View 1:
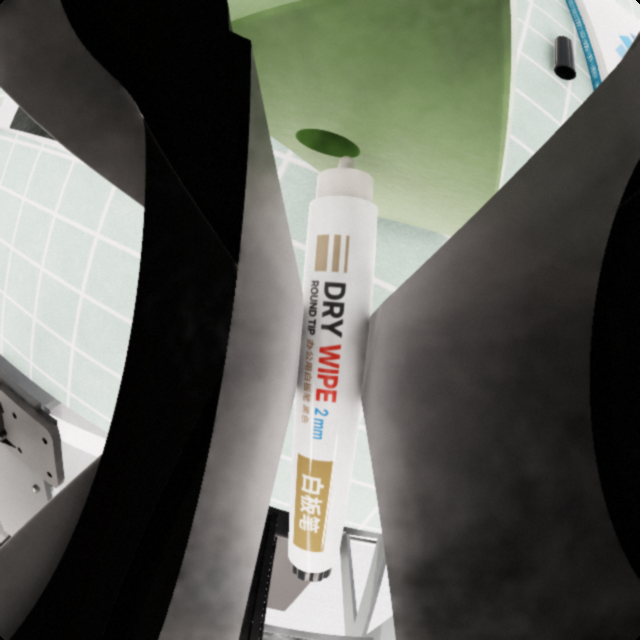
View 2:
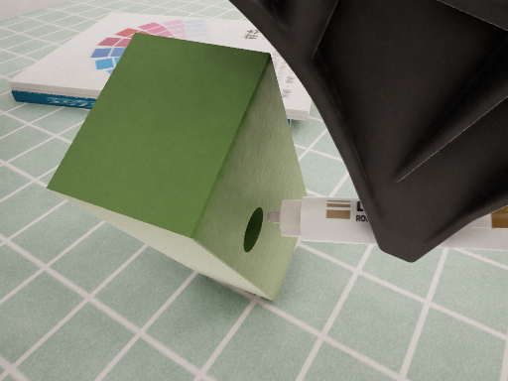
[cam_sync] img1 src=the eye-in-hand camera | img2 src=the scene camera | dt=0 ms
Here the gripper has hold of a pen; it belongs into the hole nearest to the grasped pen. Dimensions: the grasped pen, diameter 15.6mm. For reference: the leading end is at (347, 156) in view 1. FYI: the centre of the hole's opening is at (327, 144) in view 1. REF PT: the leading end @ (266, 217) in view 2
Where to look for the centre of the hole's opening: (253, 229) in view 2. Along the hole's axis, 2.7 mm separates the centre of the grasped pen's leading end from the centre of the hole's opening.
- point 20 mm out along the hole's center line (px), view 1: (304, 217)
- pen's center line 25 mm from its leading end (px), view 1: (340, 256)
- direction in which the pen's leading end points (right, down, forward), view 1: [0.08, -1.00, -0.06]
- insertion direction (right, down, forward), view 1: [0.29, -0.94, -0.19]
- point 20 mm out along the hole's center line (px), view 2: (307, 246)
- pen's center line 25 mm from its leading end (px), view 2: (337, 219)
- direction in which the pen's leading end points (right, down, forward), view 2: [-0.97, -0.02, 0.26]
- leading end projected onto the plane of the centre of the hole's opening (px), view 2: (260, 214)
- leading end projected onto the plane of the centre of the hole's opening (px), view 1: (350, 147)
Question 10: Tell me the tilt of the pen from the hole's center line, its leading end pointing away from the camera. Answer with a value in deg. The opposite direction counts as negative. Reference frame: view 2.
-2
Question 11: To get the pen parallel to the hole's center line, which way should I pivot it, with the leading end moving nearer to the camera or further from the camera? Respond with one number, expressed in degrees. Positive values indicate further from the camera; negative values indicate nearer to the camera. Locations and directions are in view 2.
2
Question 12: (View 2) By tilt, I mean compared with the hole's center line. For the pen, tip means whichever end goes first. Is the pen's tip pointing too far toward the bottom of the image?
Yes
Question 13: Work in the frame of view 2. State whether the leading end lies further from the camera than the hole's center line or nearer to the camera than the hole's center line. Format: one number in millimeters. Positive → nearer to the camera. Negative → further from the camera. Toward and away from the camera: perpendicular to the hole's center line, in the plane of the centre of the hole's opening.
-2
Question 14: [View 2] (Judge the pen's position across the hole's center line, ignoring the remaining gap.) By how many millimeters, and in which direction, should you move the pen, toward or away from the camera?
2 mm toward the camera
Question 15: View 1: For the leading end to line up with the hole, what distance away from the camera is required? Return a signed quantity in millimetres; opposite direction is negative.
3
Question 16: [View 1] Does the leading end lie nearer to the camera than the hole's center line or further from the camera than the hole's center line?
nearer
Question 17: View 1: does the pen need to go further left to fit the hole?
yes
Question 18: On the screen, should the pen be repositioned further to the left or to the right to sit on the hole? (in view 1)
It should be repositioned further to the left.
